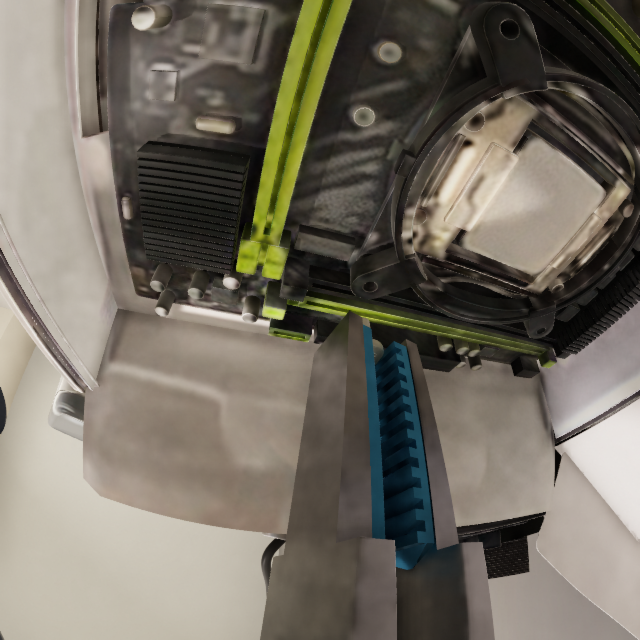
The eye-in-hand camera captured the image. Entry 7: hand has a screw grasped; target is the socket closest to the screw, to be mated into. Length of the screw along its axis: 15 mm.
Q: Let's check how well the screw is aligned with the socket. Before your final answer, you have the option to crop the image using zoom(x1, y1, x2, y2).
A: zoom(320, 260, 420, 360)
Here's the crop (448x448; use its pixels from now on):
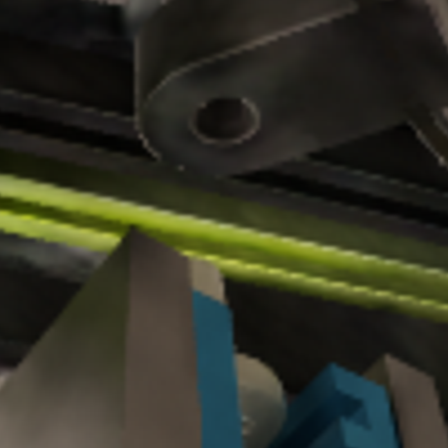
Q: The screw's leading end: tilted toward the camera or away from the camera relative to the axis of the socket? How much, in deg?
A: Away, 17°
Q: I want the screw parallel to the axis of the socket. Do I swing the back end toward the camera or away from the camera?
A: Away
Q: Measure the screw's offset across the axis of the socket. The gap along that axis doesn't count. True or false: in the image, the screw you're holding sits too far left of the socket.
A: True
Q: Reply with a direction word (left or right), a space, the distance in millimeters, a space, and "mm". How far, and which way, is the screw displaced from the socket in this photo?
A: left 3 mm
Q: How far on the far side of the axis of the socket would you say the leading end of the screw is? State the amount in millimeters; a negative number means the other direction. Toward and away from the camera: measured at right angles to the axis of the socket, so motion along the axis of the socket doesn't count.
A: 0
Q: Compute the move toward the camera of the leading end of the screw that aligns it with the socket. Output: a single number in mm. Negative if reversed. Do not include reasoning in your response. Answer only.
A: 0
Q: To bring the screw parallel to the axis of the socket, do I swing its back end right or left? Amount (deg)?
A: Left, 4°
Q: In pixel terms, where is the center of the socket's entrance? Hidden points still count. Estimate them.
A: [225, 121]
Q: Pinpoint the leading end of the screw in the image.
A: [189, 279]
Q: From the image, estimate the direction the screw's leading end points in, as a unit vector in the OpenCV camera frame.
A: [0.01, -0.58, 0.81]
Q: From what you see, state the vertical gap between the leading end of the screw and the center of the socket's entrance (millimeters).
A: 13 mm
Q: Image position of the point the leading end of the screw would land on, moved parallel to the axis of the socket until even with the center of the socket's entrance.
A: [179, 129]
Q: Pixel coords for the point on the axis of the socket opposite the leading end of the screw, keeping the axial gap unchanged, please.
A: [239, 270]
